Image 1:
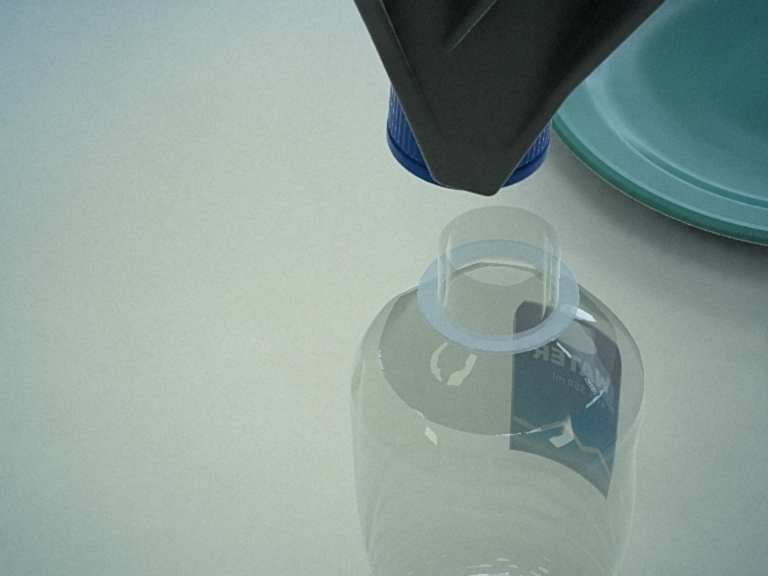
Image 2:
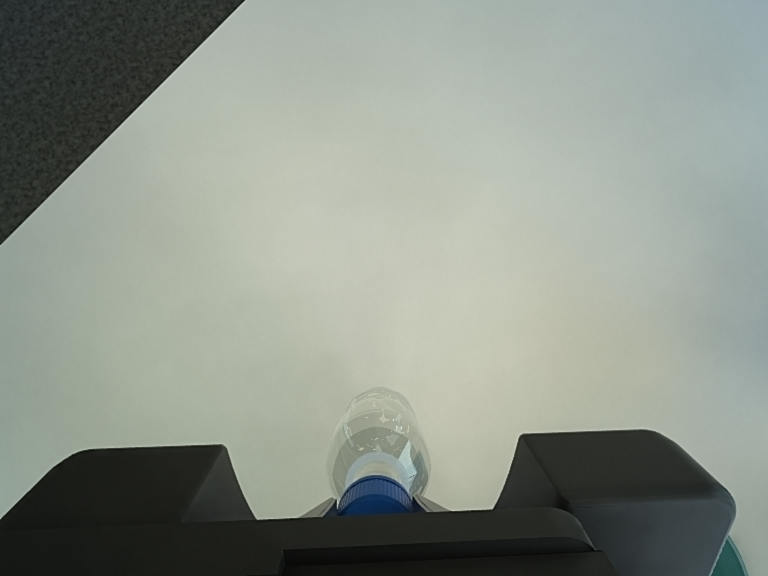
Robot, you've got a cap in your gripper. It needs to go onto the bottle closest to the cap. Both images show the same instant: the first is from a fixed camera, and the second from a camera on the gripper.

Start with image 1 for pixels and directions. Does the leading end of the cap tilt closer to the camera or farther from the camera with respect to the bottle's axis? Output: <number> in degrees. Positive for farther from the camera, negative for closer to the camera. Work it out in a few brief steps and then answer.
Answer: Leading end at x=467, y=138
10 mm back along its center line: x=471, y=95
If it were straight, that would be at x=467, y=96
The difference has a component of 0.4 px farther from the camera
At about 3.49 px/mm, that's 0.4 / 3.49 = 0.1 mm
Its rear end leans asin(0.1 / 10) = 1° that way, so its leading end points closer to the camera
Answer: -1
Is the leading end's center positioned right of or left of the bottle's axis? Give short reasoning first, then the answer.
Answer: Leading end at x=467, y=138, bottle at x=499, y=246
Gap along the axis ≈ 28.0 mm
Pushed straight on, it lands at x=467, y=249
Its miss has a component of 31.9 px left
Scale that way ≈ 5.17 px/mm
Offset = 31.9 / 5.17 = 6.2 mm
Answer: left
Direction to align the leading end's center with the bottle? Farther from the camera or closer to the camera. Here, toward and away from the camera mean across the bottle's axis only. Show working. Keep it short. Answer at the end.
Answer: Image 1: leading end at x=467, y=138, bottle at x=499, y=246
Image 2: leading end at x=375, y=513, bottle at x=376, y=497
Let g be the gap along the axis, d the offset away from image 1's camera, and s the offset to the right in image 1
s ≈ -6.2 mm
In image 1 it looks 19.9 mm out along the axis: 0.73 g + 0.68 d + 0.01 s = 19.9
In image 2 it looks -0.2 mm across the axis (right is positive): 0.99 d - 0.12 s = -0.2
Solving: g = 28.2 mm, d = -1.0 mm
Answer: farther
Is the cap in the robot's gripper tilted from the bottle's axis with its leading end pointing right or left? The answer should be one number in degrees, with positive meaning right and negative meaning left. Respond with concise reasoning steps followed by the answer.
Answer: Leading end at x=467, y=138
10 mm back along its center line: x=471, y=95
If it were straight, that would be at x=467, y=96
The difference has a component of 3.8 px right
At about 5.52 px/mm, that's 3.8 / 5.52 = 0.7 mm
Its rear end leans asin(0.7 / 10) = 4° that way, so its leading end points left
Answer: -4
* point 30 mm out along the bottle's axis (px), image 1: x=501, y=127
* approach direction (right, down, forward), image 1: [0.02, 0.72, 0.70]
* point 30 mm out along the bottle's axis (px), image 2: x=375, y=533
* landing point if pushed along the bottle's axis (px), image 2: x=376, y=483
